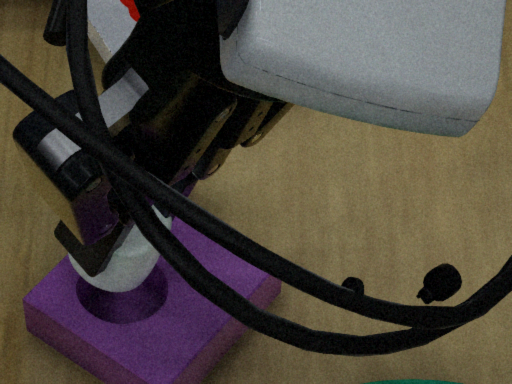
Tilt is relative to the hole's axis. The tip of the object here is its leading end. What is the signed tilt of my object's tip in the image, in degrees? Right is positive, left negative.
-20°
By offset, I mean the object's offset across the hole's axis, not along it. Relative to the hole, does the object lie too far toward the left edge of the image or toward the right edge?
It lies too far toward the left edge.
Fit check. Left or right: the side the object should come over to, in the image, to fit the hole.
Right
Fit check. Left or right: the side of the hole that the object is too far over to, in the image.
Left
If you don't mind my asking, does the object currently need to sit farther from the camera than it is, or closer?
closer
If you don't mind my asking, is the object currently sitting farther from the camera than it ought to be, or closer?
farther
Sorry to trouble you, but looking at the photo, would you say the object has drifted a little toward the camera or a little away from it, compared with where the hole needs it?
away
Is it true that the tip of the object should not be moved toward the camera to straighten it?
No
